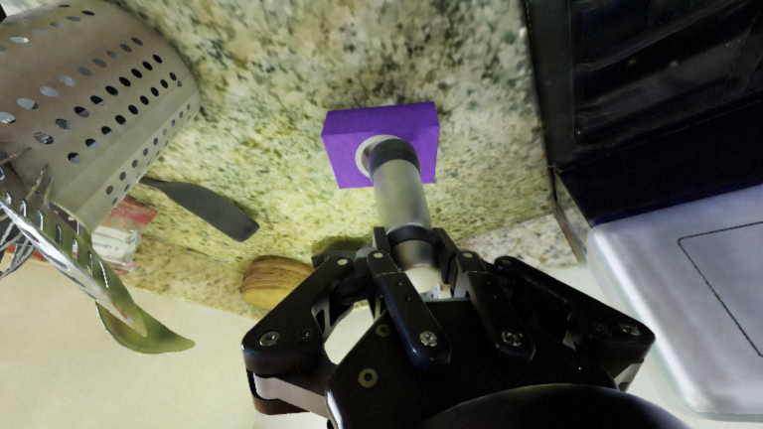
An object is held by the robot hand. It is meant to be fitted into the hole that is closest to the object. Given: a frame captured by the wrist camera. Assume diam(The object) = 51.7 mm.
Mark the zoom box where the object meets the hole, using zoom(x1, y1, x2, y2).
zoom(150, 0, 530, 380)
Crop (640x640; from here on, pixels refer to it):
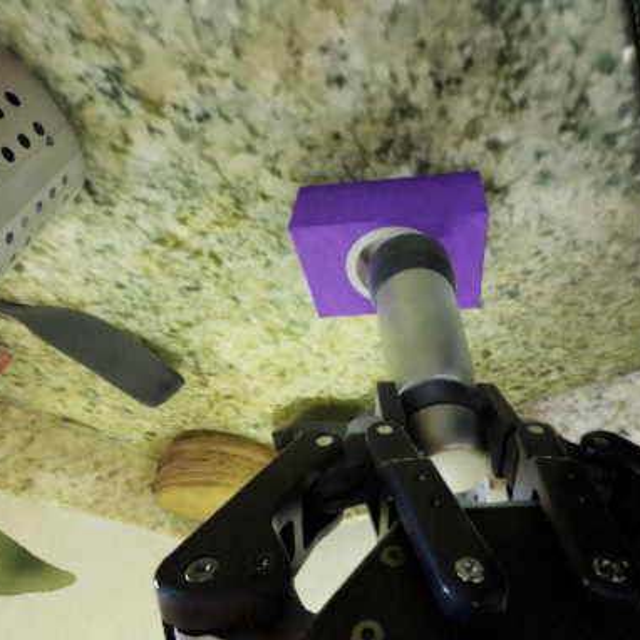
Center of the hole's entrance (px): (395, 269)
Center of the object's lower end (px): (409, 272)
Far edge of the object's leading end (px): (409, 307)
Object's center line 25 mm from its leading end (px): (413, 294)
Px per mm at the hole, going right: 1.4
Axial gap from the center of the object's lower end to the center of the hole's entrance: 29.5 mm
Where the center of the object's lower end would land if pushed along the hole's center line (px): (408, 242)

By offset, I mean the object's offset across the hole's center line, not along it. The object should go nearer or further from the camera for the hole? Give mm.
Further, 22.4 mm.

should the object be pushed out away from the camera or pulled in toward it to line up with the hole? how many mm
pushed out away from the camera, 22.4 mm

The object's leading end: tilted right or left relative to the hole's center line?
Left

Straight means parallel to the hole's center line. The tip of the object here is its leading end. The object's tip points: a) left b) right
a

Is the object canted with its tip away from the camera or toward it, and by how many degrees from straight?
Tip away from the camera, 11.0°

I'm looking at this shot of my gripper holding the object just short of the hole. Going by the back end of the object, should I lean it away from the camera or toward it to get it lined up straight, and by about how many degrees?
Away from the camera, 11.0°
